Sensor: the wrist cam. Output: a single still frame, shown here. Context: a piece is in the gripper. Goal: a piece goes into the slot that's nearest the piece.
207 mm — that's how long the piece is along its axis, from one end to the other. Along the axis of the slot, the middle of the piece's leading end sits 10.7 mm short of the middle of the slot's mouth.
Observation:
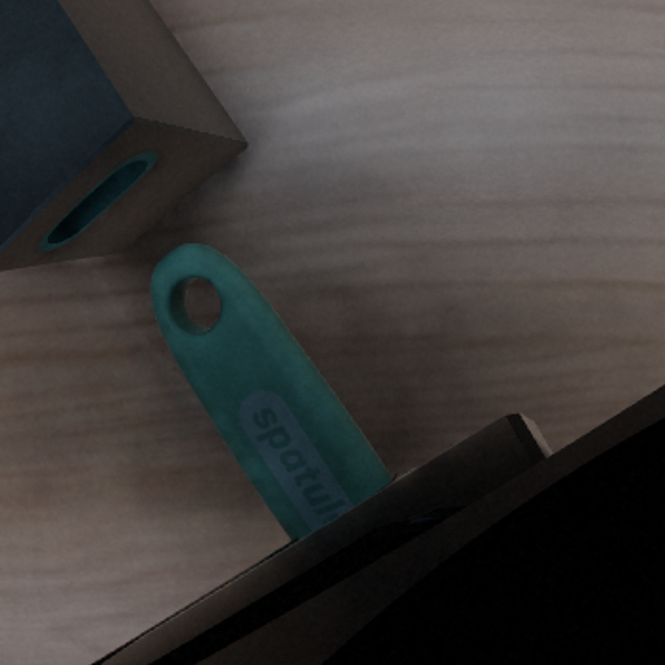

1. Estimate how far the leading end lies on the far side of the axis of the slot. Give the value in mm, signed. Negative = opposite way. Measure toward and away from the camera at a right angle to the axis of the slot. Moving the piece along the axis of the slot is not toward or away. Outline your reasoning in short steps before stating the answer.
Leading end at [169, 253], slot at [96, 202]
Gap along the axis ≈ 10.7 mm
Pushed straight in, it lands at [129, 192]
Its miss has a component of 9.7 px away from the camera
Scale that way ≈ 2.31 px/mm
Offset = 9.7 / 2.31 = 4.2 mm
So: +4.2

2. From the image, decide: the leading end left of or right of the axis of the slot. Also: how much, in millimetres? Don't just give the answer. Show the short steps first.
Leading end at [169, 253], slot at [96, 202]
Gap along the axis ≈ 10.7 mm
Pushed straight in, it lands at [129, 192]
Its miss has a component of 33.9 px right
Scale that way ≈ 7.47 px/mm
Offset = 33.9 / 7.47 = 4.5 mm
So: Right, 4.5 mm

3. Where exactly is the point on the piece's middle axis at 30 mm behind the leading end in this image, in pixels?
[291, 436]

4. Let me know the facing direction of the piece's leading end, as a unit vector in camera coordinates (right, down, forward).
[-0.54, -0.82, -0.18]

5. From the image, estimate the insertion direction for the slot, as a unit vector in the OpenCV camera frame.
[-0.55, -0.81, -0.18]

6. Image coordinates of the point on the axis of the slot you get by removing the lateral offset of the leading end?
[137, 266]

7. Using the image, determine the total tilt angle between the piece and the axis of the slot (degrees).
1°
